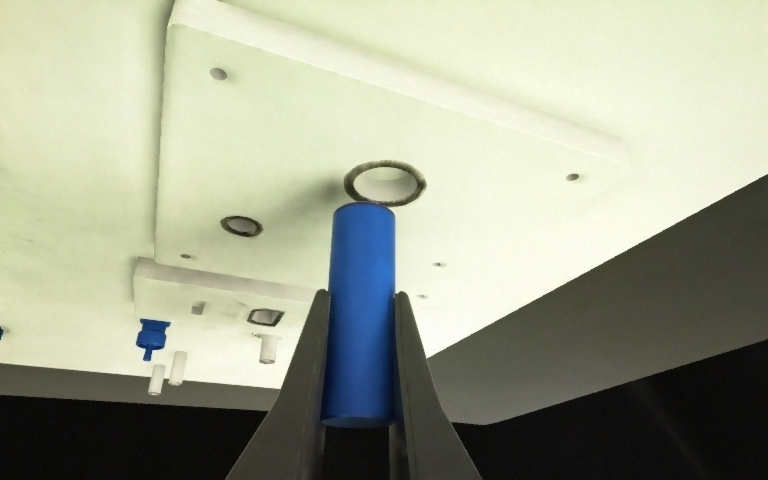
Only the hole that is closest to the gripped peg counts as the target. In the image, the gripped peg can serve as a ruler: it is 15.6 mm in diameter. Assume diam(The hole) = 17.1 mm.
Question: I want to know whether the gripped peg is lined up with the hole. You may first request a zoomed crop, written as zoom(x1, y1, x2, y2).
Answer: zoom(60, 10, 510, 460)
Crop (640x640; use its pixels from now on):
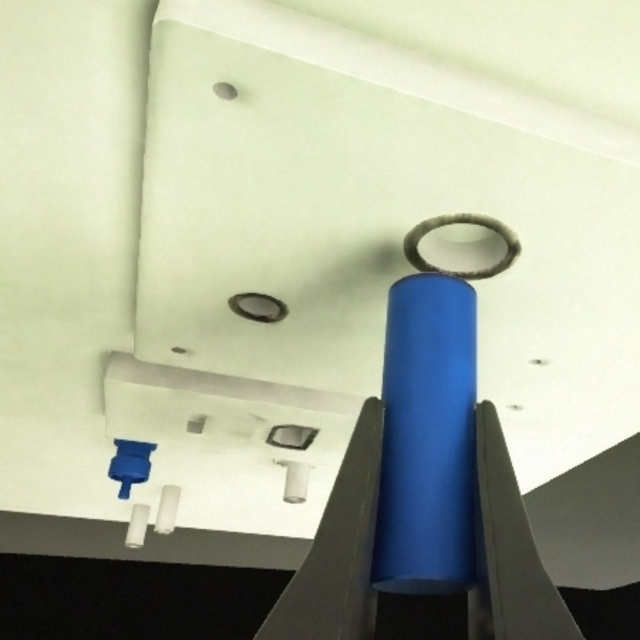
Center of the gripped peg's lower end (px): (432, 294)
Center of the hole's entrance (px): (462, 250)
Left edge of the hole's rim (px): (416, 249)
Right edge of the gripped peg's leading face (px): (477, 295)
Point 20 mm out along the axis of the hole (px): (461, 344)
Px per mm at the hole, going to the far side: 3.0
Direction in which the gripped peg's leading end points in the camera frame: [0.01, -0.88, 0.47]
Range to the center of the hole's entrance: 13.8 cm
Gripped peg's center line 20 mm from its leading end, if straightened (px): (429, 399)
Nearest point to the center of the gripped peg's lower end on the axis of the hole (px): (462, 306)
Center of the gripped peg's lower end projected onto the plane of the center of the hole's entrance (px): (434, 237)

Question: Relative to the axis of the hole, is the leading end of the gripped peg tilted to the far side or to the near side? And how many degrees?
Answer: Near side, 0.2°

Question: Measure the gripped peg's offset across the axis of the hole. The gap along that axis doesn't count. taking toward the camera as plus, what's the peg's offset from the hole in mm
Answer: +4.2 mm

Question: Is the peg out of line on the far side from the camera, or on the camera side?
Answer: On the camera side, 4.2 mm.

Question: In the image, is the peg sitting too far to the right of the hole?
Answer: No
